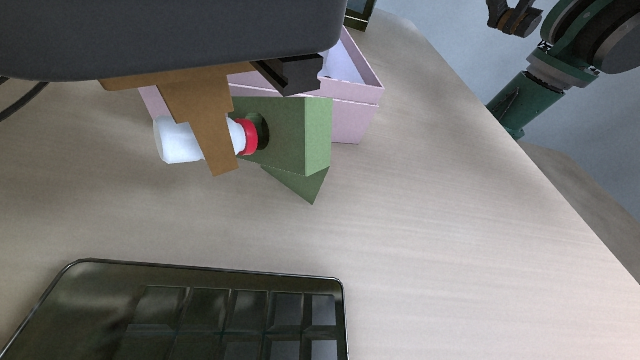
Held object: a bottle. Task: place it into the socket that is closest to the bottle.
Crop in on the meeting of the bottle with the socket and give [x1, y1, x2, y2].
[150, 50, 310, 210]
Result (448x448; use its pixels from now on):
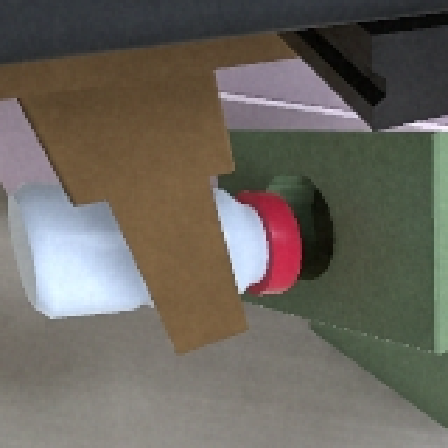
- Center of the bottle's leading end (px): (279, 243)
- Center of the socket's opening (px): (297, 227)
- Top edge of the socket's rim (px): (284, 171)
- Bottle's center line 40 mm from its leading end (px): (52, 251)
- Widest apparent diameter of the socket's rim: 111 px
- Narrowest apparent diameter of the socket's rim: 68 px
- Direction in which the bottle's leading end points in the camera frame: [0.70, -0.18, 0.69]
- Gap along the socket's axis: 4.8 mm
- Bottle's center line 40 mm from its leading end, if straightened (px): (72, 276)
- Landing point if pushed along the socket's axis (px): (297, 240)
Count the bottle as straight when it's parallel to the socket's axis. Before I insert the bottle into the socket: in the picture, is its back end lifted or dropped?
Lifted
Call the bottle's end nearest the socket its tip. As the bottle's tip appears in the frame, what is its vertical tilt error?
Tip tilted down
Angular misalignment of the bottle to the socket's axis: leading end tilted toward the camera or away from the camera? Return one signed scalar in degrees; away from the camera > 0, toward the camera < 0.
-10
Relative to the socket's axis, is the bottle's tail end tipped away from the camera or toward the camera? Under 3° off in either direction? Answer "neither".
Away
